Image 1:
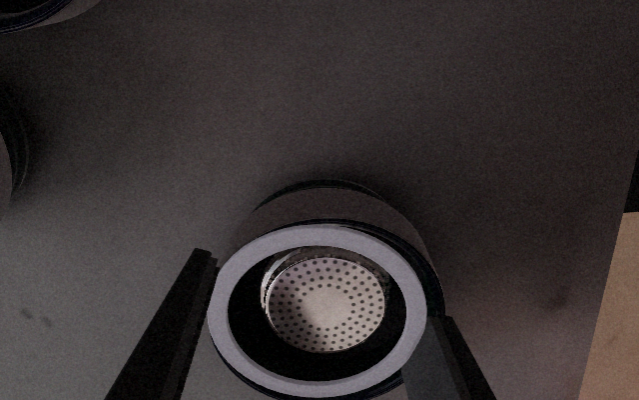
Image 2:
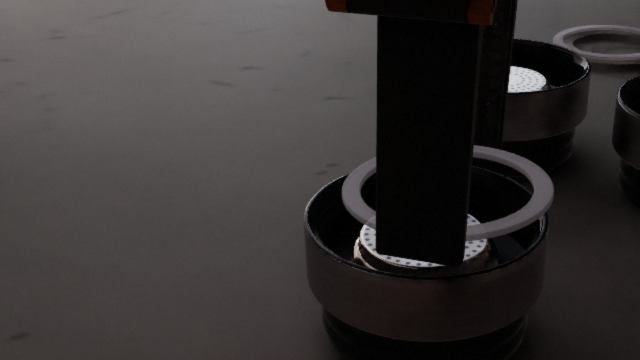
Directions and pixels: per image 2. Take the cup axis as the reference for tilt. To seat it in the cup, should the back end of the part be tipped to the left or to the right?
right
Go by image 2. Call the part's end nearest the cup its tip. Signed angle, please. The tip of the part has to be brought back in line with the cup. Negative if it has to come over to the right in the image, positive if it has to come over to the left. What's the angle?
2°
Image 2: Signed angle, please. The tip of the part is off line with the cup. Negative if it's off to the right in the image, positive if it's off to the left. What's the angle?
-2°
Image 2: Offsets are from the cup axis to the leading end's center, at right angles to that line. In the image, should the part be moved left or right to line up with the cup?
Left
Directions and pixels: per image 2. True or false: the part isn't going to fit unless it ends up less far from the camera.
True
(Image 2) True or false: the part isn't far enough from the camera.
False
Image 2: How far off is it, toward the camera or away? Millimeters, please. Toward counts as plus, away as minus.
-3.7 mm
